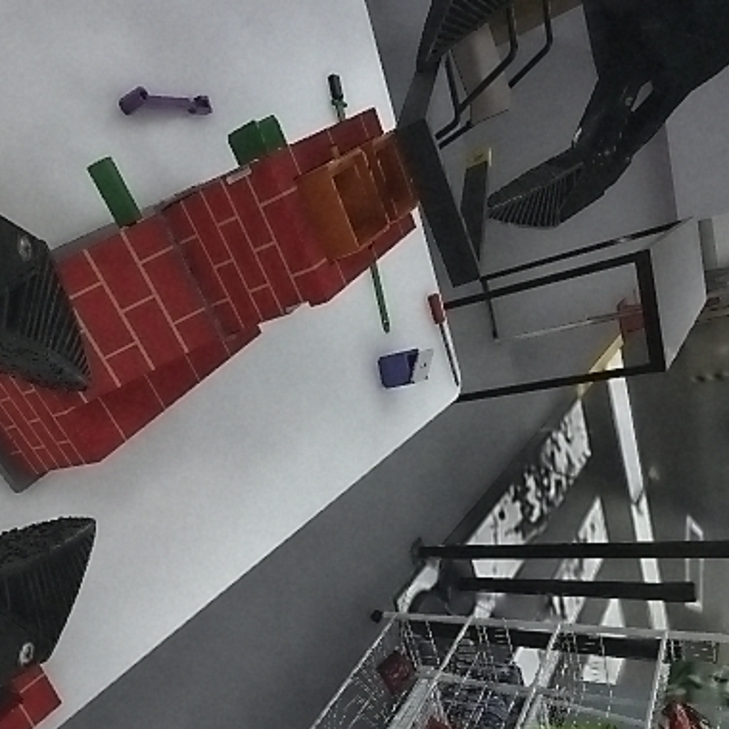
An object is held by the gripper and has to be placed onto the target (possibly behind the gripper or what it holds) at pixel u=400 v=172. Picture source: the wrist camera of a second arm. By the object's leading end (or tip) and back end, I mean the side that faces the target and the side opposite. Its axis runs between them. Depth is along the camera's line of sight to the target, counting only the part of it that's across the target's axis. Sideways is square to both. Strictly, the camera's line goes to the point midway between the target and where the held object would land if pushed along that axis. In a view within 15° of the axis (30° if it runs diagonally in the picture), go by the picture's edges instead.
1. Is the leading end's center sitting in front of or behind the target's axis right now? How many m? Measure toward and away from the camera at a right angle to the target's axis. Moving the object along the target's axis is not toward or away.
Hard to tell from this view: probably between 0.006 m in front and 0.005 m behind. A closer look or another angle would help.

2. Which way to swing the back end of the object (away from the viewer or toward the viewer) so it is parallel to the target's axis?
toward

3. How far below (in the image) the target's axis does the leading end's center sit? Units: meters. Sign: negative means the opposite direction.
-0.003

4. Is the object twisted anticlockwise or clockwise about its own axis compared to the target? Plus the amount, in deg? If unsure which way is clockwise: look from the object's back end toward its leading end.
13.5° anticlockwise

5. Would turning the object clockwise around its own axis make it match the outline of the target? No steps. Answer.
yes
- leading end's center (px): [439, 149]
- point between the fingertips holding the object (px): [417, 165]
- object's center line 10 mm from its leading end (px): [458, 141]
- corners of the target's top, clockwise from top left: [369, 141], [401, 124], [426, 200], [398, 222]
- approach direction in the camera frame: [-0.79, 0.07, 0.62]
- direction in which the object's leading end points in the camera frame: [-0.87, 0.17, 0.47]
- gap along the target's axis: 0.026 m
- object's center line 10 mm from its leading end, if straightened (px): [457, 142]
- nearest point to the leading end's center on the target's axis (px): [441, 154]
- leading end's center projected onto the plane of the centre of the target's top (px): [398, 168]
